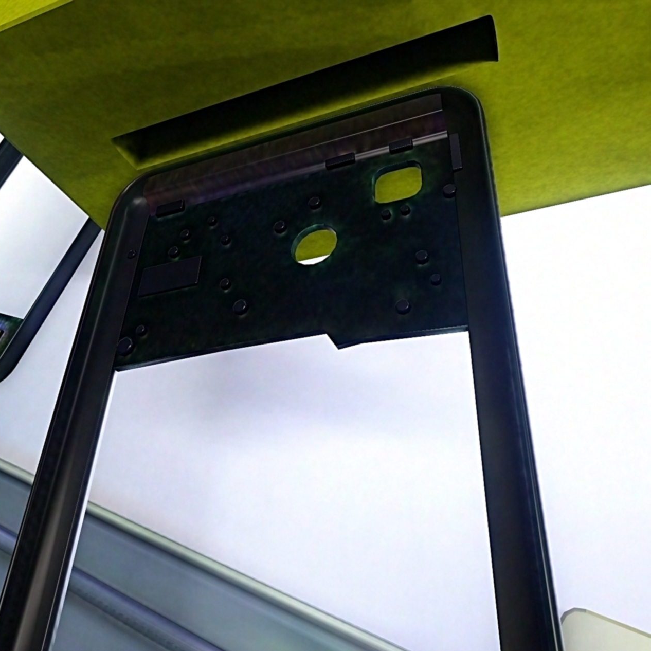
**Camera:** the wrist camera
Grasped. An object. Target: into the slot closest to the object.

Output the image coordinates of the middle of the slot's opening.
(288, 103)
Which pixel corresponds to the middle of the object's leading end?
(285, 141)
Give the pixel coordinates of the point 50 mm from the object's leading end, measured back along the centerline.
(264, 351)
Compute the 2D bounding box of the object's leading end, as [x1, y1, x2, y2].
[136, 78, 457, 191]
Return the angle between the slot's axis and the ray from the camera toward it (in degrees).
39°
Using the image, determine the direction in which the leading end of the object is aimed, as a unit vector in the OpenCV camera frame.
[0.04, -0.86, 0.51]
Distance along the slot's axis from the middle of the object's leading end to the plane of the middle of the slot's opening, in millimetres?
5.9 mm
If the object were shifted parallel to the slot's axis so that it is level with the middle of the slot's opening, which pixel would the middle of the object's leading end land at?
(286, 122)
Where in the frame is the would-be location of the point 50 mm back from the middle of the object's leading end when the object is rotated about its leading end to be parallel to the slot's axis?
(268, 352)
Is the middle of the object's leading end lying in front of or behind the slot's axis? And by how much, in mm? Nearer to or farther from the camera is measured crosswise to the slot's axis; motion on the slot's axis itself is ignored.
Behind, 5.0 mm
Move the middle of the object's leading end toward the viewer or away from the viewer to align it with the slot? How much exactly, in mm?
Toward, 5.0 mm
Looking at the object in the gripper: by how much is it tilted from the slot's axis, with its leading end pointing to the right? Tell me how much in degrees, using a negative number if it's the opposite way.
1
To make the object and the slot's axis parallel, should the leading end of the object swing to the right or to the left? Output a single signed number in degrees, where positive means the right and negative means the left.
-1
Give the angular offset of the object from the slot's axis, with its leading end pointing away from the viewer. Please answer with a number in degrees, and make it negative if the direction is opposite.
0
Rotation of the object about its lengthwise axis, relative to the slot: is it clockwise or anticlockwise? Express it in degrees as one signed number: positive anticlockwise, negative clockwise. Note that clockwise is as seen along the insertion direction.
0
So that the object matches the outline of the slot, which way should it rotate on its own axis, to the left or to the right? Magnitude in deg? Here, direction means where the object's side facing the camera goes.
0°
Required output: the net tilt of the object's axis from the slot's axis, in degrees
1°
